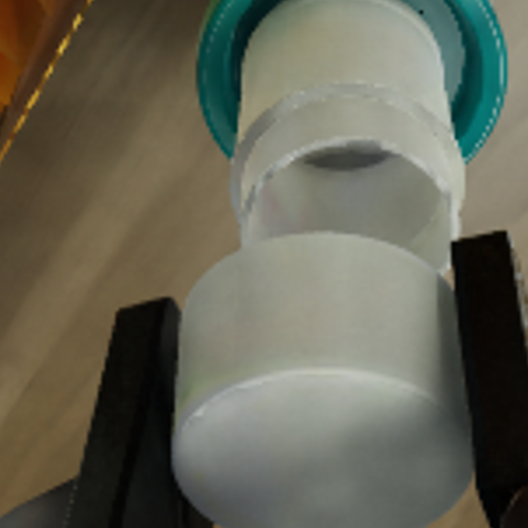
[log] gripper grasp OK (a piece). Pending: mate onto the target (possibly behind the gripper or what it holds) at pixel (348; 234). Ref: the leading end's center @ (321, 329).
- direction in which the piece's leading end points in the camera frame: [0.01, -0.67, 0.74]

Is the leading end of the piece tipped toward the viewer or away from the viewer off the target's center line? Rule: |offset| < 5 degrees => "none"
toward

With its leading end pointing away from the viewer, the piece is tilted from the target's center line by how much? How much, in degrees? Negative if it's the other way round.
-12

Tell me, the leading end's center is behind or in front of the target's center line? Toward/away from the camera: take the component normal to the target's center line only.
in front

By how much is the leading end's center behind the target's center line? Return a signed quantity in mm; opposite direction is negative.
-5.3
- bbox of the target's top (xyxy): [240, 138, 460, 323]
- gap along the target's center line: 27.6 mm
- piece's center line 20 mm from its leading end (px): (323, 475)
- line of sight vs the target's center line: 34 degrees
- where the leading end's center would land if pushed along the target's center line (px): (321, 201)
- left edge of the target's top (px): (237, 235)
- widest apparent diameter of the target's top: 220 px
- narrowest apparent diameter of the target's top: 185 px
